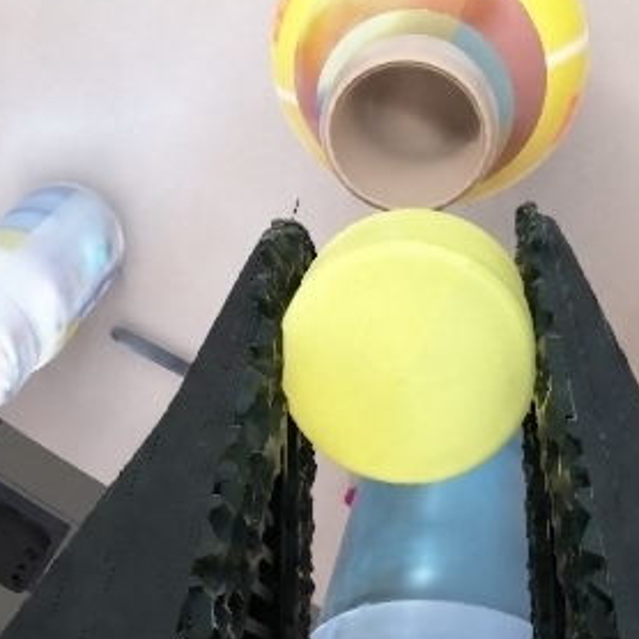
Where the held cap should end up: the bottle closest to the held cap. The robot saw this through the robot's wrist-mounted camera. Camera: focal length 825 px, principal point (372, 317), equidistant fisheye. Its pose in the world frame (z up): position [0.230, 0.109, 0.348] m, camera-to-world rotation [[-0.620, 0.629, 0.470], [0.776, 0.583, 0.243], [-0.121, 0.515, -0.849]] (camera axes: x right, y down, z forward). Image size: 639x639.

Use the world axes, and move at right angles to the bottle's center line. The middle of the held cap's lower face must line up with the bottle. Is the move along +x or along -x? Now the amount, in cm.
1.11 cm -x

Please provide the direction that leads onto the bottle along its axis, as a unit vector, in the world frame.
[0.00, 0.00, -1.00]

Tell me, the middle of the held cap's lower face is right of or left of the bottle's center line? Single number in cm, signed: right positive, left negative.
0.58

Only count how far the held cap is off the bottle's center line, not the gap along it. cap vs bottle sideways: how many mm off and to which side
5.8 mm, right

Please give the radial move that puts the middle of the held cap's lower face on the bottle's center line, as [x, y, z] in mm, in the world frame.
[-11.1, -13.2, 0.0]

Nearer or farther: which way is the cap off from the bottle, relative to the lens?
Farther

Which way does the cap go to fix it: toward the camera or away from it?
Toward the camera, 16.2 mm.

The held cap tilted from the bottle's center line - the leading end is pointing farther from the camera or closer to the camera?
farther

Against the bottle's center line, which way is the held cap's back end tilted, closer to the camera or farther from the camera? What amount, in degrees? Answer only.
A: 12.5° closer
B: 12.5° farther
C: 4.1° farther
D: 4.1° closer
A

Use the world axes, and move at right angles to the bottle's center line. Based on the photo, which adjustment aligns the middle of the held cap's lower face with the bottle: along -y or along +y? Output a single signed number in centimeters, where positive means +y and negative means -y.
-1.32
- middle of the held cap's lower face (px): (414, 323)
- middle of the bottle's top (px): (406, 138)
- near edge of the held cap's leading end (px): (437, 210)
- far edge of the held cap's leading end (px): (392, 427)
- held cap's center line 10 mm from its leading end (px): (409, 351)
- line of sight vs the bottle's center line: 19.3°
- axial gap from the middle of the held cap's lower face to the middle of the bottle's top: 2.43 cm
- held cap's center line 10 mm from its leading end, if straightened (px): (407, 367)
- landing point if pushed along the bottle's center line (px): (426, 242)
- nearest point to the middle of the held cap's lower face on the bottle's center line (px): (389, 202)
